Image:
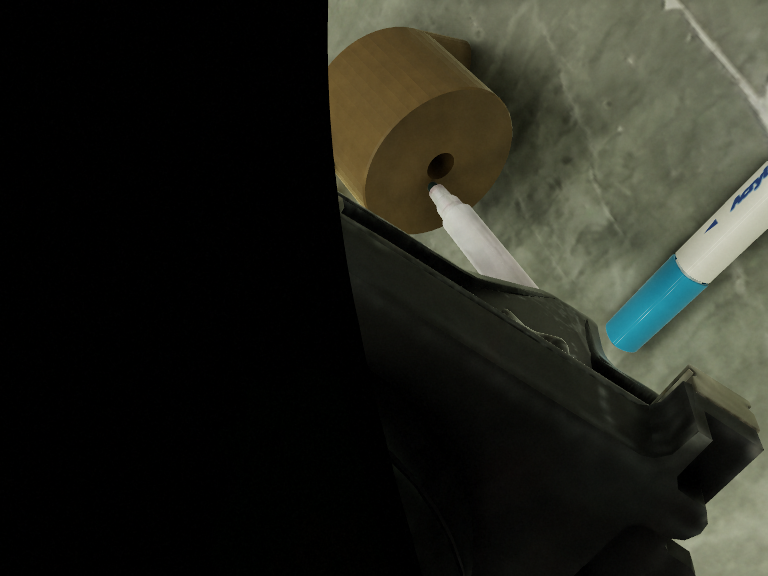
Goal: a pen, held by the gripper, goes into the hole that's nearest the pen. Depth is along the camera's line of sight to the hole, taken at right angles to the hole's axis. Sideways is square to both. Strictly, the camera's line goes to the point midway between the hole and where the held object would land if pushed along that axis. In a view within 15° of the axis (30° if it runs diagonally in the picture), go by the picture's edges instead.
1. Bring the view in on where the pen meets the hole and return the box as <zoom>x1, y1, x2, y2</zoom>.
<zoom>360, 160, 470, 270</zoom>
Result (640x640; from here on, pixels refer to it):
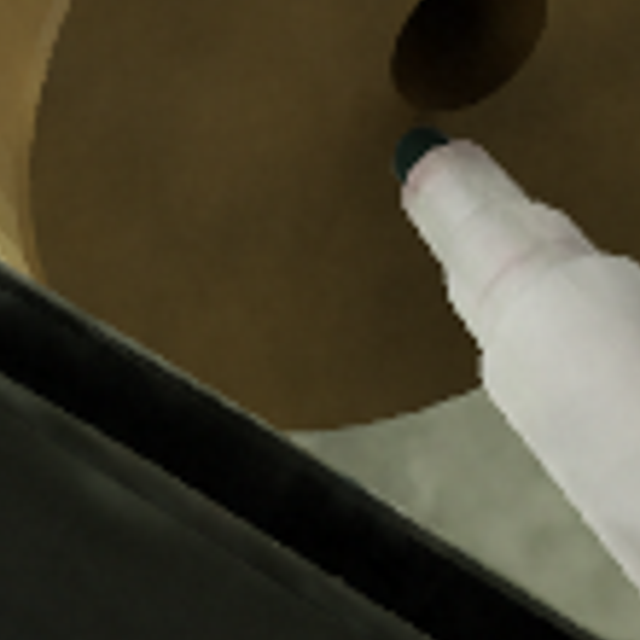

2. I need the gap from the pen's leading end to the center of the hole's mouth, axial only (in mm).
0.5

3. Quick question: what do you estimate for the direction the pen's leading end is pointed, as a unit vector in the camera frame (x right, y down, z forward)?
[-0.43, -0.65, 0.62]

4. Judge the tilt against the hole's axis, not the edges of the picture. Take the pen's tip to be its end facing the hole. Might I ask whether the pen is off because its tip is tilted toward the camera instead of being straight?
No

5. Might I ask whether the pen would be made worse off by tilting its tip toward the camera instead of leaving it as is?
No

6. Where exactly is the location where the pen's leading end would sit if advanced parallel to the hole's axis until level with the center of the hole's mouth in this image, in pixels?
(405, 133)

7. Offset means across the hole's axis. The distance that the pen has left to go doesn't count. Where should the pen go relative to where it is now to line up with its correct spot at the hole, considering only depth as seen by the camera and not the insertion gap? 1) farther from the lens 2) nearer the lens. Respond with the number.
2

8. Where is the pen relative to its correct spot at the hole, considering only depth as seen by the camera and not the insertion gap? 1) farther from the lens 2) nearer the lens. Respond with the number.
1

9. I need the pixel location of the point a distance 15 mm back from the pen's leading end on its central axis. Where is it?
(558, 324)

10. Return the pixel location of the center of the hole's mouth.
(469, 36)
